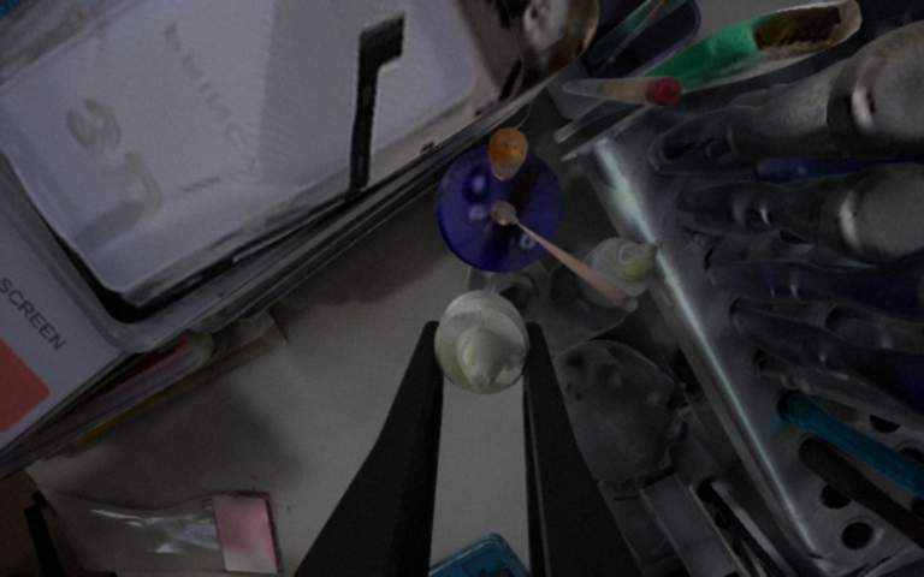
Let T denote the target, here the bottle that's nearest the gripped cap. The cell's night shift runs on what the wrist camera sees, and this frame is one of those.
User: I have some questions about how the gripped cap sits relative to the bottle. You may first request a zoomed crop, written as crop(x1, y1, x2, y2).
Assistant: crop(410, 210, 610, 410)
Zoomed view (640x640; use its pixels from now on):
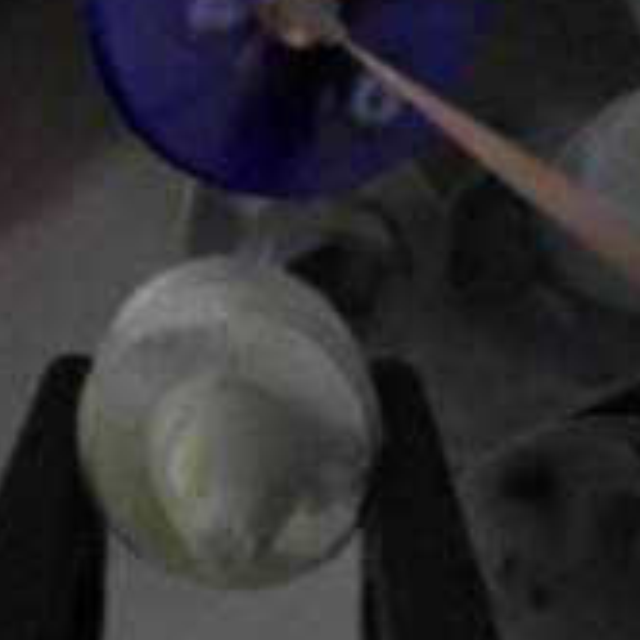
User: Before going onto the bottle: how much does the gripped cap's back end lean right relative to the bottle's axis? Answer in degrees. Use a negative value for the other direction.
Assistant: -1
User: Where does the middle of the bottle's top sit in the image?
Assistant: (335,308)
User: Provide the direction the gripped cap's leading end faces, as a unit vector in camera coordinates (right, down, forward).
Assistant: [0.07, -0.13, 0.99]
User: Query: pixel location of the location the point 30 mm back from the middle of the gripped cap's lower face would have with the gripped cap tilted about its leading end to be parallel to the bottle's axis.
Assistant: (224,524)
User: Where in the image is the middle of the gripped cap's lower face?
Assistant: (229,386)
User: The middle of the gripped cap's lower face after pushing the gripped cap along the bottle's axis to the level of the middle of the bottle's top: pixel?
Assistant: (233,286)
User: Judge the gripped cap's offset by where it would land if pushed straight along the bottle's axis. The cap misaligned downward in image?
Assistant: No
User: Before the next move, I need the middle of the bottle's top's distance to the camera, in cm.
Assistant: 15.9 cm
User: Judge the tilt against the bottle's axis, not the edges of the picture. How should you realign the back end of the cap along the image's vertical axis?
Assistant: Tilt it down
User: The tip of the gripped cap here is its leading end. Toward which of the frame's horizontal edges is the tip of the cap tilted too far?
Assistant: Toward the bottom edge
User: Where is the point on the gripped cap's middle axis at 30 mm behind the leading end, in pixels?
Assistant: (218,489)
